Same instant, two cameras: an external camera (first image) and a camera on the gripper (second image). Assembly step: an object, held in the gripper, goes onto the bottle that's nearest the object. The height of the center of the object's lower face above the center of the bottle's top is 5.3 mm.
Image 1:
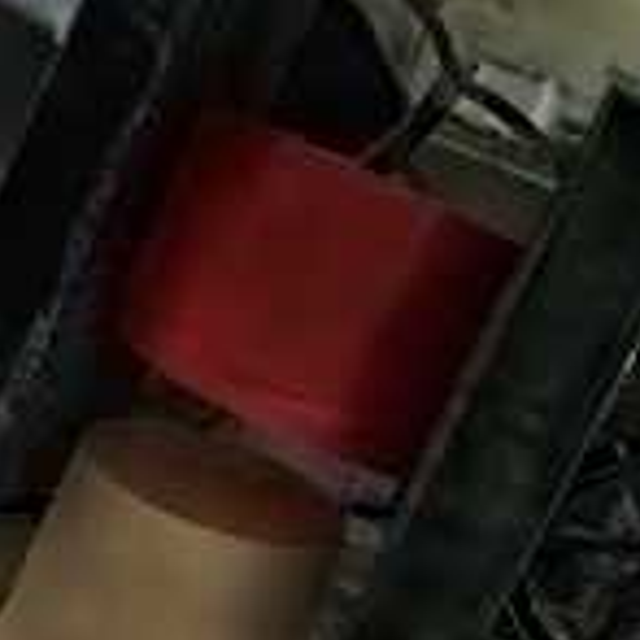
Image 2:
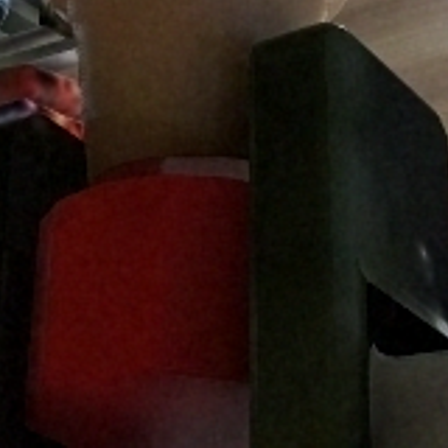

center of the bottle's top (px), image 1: (216, 476)
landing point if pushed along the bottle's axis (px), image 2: (190, 176)
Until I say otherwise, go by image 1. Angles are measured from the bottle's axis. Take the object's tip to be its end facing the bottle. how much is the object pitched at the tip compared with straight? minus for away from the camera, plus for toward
+6°
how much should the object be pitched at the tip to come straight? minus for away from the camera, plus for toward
-6°
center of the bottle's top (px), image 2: (195, 191)
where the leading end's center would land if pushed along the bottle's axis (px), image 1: (257, 475)
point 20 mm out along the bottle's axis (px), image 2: (193, 436)
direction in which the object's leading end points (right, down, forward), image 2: [0.03, -0.87, 0.50]
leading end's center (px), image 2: (190, 239)
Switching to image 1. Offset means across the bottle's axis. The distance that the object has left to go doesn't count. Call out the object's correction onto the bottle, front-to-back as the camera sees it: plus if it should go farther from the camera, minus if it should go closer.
-3 mm
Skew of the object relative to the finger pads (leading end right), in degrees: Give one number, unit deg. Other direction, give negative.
0
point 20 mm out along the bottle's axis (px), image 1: (329, 175)
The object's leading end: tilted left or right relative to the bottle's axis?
left
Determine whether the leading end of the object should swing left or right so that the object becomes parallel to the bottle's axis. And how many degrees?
right, 4°
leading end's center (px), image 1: (285, 401)
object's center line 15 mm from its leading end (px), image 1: (383, 187)
